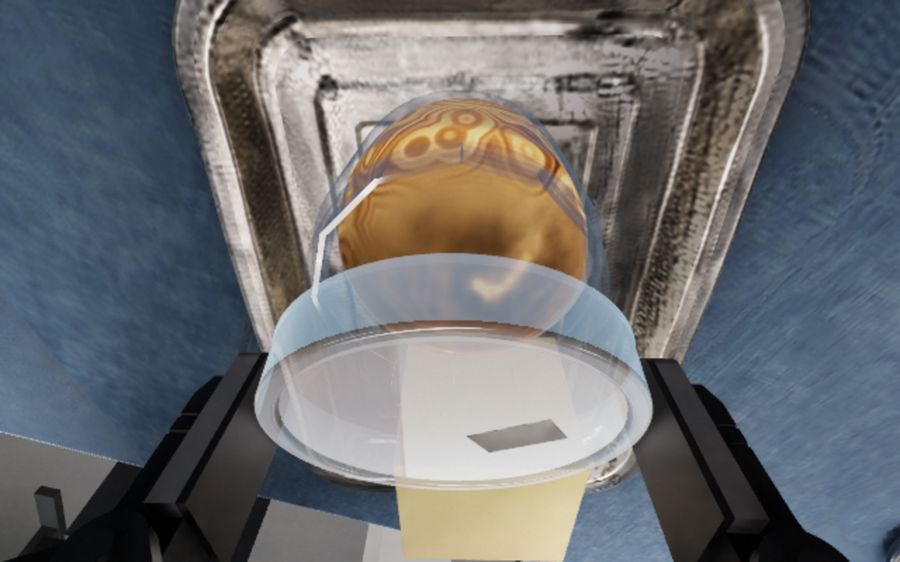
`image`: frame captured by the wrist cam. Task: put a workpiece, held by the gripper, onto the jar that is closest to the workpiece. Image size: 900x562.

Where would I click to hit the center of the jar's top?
(456, 302)

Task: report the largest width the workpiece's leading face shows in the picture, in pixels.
362

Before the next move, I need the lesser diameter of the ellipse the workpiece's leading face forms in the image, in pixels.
186

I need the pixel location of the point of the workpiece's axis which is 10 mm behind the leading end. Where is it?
(452, 414)

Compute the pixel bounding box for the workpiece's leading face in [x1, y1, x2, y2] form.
[272, 253, 634, 440]

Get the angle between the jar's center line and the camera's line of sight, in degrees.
37

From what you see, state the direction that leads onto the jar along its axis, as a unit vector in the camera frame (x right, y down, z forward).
[0.03, -0.56, 0.83]

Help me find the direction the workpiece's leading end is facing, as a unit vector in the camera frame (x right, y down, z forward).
[0.01, -0.75, 0.66]

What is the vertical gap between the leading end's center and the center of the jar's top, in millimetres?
17.2

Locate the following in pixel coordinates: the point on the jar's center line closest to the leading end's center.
(455, 347)

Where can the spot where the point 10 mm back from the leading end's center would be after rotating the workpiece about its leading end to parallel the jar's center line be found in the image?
(452, 408)

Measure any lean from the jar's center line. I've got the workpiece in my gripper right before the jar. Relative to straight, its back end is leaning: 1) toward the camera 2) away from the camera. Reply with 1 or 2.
2

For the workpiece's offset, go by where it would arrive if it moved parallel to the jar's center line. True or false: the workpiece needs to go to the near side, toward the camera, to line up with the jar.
True

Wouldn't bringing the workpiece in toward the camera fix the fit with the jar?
Yes

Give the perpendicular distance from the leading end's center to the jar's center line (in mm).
9.1
